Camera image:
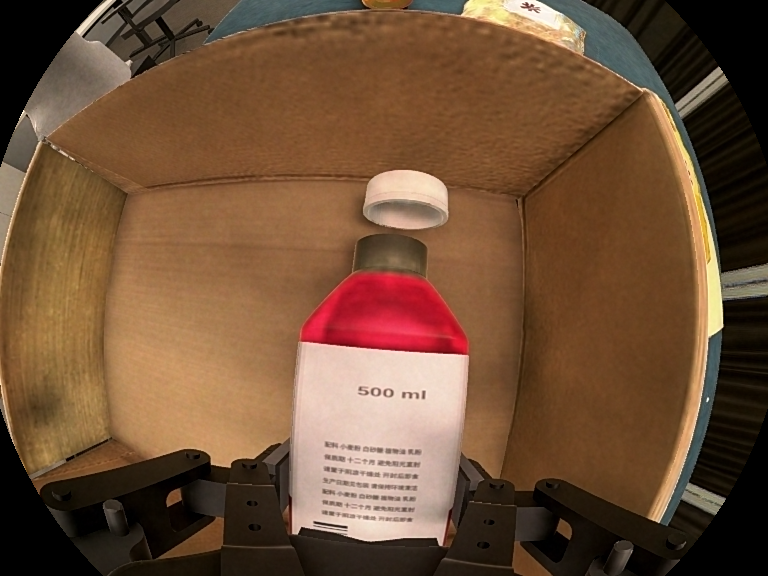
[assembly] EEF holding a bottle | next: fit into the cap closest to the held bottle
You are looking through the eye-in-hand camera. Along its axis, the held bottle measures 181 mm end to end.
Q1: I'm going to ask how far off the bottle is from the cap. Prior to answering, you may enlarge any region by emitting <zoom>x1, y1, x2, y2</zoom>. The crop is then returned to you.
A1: <zoom>120, 136, 560, 576</zoom>
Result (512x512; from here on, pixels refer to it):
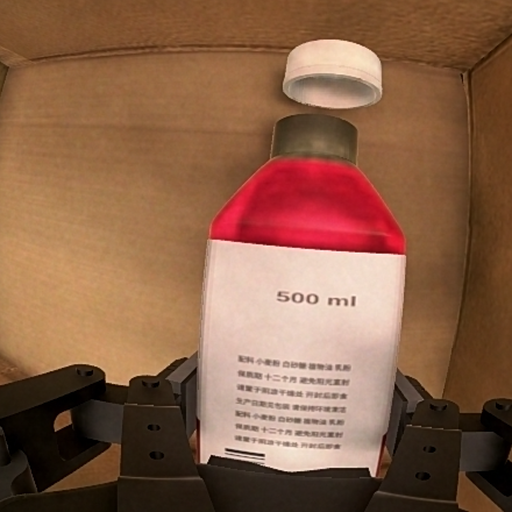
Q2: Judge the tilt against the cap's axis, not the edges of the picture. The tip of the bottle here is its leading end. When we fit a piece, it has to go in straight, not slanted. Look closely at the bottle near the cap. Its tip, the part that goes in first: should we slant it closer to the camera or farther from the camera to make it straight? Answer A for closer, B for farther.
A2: A
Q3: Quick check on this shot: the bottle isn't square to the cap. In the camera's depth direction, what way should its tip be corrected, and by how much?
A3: Toward the camera, 10°
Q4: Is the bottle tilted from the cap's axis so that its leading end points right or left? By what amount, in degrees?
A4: left, 1°
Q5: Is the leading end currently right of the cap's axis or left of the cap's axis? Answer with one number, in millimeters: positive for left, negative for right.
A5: +5.4
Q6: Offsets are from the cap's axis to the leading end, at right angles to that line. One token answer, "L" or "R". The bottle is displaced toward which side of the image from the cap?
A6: L
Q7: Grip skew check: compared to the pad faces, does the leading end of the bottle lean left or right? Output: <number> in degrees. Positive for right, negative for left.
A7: 0
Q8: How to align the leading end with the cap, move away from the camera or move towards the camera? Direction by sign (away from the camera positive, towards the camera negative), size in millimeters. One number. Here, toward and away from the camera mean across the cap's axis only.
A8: -1.0
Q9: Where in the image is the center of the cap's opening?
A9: (332, 93)
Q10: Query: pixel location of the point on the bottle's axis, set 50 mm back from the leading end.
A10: (306, 255)
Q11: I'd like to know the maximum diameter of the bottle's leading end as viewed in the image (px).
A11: 85 px
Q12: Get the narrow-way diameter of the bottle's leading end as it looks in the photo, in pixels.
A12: 34 px
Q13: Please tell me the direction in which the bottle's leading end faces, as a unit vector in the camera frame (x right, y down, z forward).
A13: [0.08, -0.96, 0.27]
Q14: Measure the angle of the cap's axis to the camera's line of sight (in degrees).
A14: 69°
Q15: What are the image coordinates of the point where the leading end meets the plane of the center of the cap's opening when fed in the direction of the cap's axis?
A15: (319, 93)
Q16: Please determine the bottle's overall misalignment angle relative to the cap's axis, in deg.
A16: 10°
